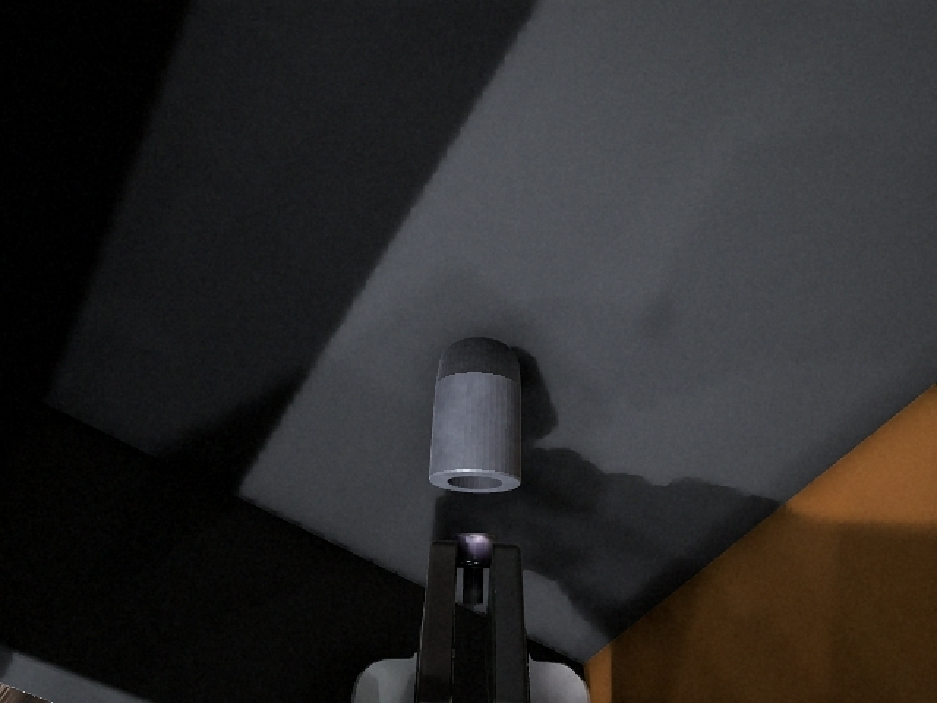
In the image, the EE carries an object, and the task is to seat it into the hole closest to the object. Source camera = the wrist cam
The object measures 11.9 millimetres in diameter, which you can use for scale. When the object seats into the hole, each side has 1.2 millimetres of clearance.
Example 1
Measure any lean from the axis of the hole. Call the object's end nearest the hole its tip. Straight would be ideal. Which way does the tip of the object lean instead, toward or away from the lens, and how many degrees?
Toward the lens, 4°
